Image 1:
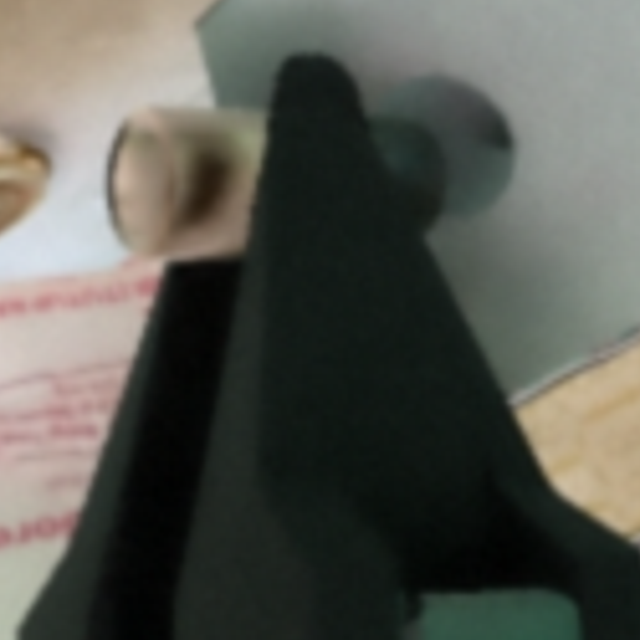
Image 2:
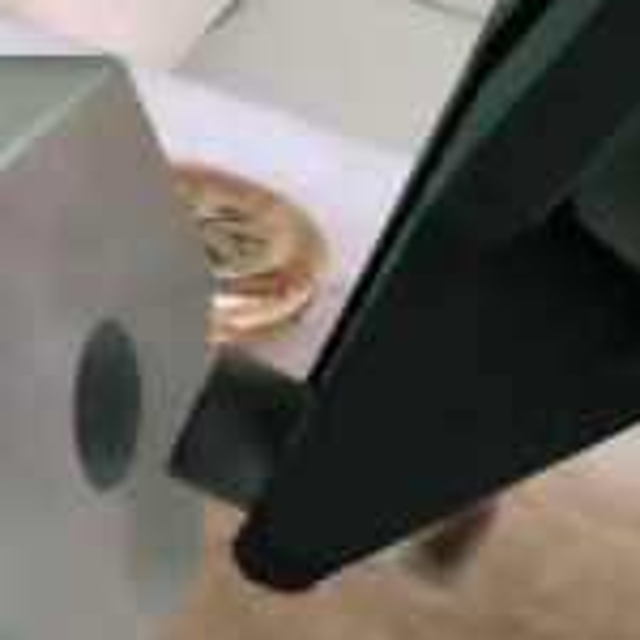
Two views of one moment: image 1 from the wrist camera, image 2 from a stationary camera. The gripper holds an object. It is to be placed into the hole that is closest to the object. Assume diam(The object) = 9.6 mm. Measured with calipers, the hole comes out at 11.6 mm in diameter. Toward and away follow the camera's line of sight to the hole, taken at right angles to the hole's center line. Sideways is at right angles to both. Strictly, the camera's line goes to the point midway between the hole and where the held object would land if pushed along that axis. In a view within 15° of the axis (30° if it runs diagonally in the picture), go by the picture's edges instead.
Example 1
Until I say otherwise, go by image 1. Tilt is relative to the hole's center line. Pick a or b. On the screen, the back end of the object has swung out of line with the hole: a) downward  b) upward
b
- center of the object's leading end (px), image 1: (403, 181)
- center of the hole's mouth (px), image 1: (442, 147)
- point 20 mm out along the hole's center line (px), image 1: (299, 275)
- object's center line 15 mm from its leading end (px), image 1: (218, 183)
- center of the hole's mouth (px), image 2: (108, 405)
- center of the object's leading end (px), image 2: (193, 408)
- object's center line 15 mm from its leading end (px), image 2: (397, 506)
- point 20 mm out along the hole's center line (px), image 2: (401, 418)
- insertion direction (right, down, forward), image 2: [-0.96, -0.05, 0.26]
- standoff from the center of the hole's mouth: 6 mm
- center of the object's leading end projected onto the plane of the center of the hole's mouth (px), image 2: (110, 404)
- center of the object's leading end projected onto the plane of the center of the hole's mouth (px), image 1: (439, 148)
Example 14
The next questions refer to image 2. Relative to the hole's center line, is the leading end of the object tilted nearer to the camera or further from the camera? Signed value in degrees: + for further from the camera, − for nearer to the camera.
-21.3
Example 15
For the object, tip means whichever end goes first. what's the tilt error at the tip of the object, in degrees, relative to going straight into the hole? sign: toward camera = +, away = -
+21.3°
